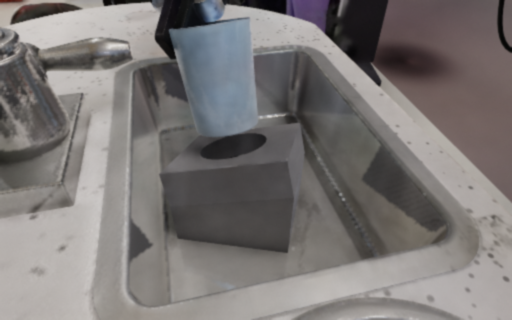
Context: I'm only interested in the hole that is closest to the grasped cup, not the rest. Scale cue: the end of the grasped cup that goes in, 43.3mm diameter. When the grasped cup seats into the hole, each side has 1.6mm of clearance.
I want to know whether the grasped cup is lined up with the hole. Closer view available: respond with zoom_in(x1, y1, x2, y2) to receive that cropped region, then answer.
zoom_in(110, 0, 350, 240)
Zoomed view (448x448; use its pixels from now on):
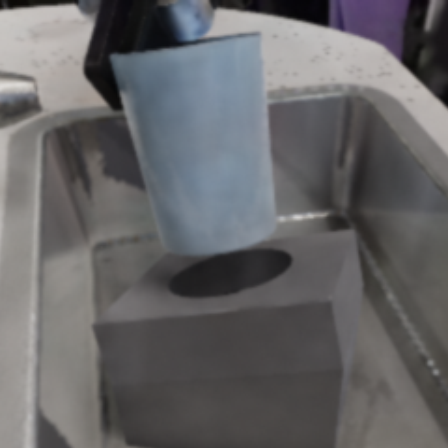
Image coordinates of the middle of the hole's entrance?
(230, 271)
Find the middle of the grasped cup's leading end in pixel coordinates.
(219, 235)
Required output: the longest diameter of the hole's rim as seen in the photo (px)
127 px
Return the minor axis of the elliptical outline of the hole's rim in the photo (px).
40 px
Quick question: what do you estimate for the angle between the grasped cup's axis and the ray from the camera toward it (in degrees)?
72 degrees
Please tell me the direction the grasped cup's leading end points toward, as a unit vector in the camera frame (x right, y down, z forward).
[0.13, 0.90, 0.41]
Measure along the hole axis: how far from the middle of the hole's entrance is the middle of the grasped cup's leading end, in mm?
13.9 mm
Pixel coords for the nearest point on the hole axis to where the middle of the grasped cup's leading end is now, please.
(221, 235)
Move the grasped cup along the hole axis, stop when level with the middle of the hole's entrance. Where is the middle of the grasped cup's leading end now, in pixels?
(228, 271)
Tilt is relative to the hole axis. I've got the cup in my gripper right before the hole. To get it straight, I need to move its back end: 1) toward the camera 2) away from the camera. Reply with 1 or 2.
2
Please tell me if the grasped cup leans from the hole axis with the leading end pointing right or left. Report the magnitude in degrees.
left, 4 degrees
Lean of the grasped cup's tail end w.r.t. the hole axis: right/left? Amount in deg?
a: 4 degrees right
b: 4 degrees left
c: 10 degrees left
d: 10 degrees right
a
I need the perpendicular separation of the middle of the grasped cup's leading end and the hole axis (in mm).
0.8 mm
